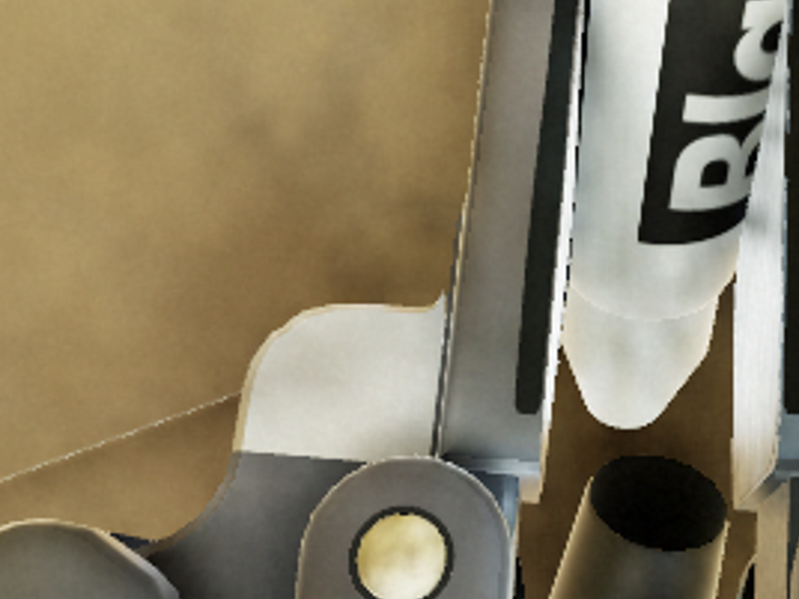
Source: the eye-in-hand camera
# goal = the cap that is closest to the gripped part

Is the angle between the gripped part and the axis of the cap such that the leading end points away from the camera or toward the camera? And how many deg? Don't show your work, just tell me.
13 deg away
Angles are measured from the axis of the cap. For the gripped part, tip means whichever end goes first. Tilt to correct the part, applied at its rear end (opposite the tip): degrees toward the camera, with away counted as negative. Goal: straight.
-13°
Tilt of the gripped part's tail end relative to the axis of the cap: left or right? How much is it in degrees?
3 deg left
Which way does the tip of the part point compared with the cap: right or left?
Right
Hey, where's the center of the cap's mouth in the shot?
[657, 502]
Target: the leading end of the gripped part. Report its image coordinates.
[624, 396]
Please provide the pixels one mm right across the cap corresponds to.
9.5
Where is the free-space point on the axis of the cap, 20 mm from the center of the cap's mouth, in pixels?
[697, 347]
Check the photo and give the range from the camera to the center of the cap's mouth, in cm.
13.2 cm
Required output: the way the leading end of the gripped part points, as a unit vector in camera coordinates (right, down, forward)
[-0.09, 0.73, 0.68]
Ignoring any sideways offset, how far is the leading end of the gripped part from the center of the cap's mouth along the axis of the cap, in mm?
12.7 mm
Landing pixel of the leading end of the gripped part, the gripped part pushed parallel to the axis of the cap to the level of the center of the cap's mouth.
[602, 493]
